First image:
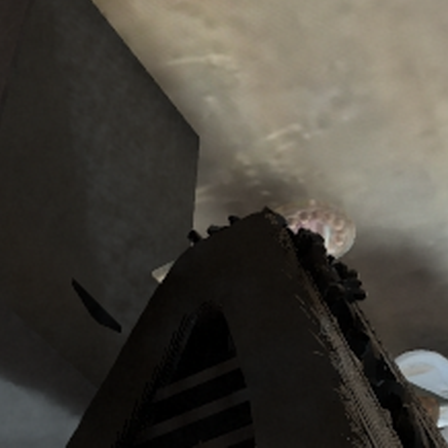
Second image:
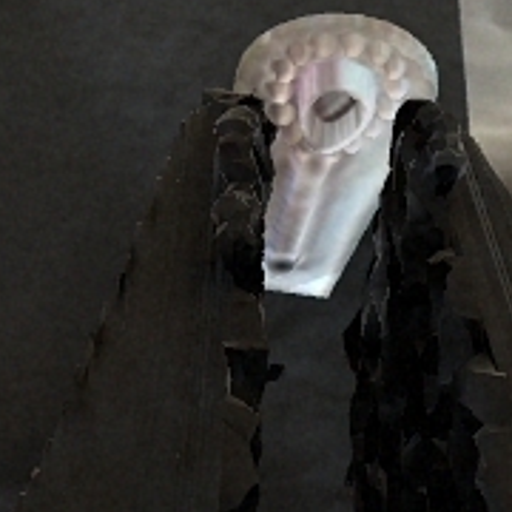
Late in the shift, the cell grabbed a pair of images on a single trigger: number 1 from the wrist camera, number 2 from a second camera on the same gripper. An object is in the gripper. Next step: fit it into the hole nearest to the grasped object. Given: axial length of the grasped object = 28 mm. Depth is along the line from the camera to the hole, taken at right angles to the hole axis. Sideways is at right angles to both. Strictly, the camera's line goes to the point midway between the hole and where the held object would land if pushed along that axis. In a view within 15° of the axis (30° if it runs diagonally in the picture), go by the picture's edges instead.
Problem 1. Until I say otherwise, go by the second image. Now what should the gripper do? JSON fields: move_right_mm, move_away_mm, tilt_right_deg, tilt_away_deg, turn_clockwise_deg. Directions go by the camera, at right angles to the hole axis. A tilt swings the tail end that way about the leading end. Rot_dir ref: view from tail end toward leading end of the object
{"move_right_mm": -1.4, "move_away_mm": -1.9, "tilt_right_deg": 4, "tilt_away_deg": 1, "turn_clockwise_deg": 0}
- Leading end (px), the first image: (170,289)
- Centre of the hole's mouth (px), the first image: (96,311)
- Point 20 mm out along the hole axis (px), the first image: (222,270)
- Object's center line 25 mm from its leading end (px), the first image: (329,226)
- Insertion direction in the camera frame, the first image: [-0.88, 0.34, 0.34]
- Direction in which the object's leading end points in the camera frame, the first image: [-0.84, 0.40, 0.38]
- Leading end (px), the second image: (268,285)
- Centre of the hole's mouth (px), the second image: (205,369)
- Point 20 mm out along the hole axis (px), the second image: (276,224)
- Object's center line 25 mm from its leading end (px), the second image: (347,57)
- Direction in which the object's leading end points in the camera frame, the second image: [-0.16, 0.68, 0.71]
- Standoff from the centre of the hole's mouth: 10.7 mm
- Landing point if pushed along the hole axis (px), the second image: (231,358)
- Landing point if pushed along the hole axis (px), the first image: (105,311)
